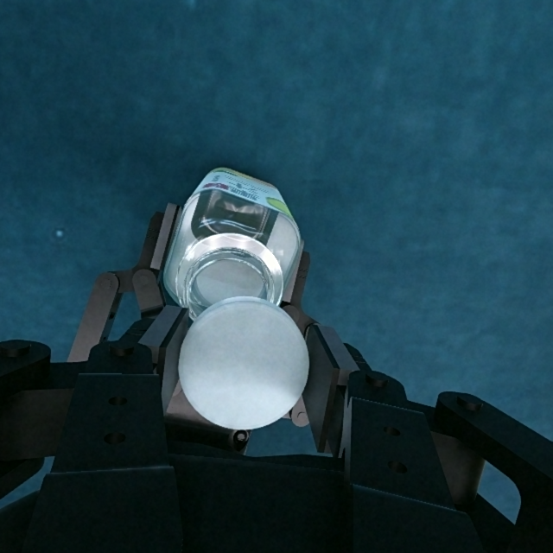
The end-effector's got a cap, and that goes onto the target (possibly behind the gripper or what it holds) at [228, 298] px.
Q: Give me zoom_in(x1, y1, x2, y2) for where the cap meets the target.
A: zoom_in(90, 200, 340, 450)
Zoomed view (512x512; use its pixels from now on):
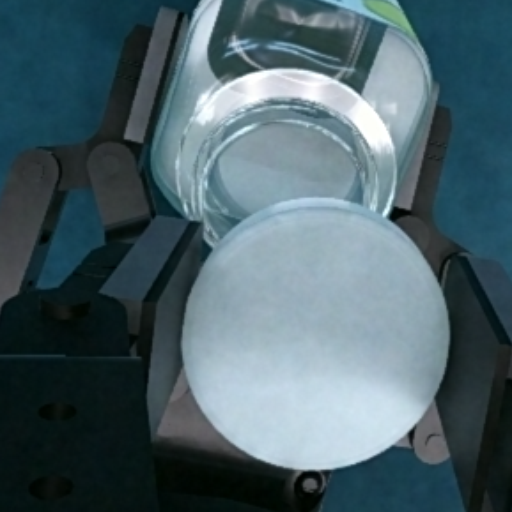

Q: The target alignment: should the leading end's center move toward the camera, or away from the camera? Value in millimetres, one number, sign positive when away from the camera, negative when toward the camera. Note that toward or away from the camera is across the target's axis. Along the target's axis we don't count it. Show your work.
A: Leading end at (316, 321), target at (284, 201)
Gap along the axis ≈ 31.8 mm
Pushed straight on, it lands at (316, 237)
Its miss has a component of 34.7 px away from the camera
Scale that way ≈ 4.9 px/mm
Offset = 34.7 / 4.9 = 7.1 mm
Answer: -7.1

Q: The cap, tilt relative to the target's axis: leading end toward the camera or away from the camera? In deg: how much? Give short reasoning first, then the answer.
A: Leading end at (316, 321)
10 mm back along its center line: (317, 338)
If it were straight, that would be at (316, 356)
The difference has a component of 16.8 px toward the camera
At about 6.05 px/mm, that's 16.8 / 6.05 = 2.8 mm
Its back end leans asin(2.8 / 10) = 16° that way, so its leading end points away from the camera
Answer: 16° away
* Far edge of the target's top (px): (281, 279)
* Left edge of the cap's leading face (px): (189, 317)
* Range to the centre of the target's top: 16.6 cm
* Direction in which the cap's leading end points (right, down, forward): [-0.09, -0.05, 0.99]
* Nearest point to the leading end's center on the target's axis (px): (277, 279)
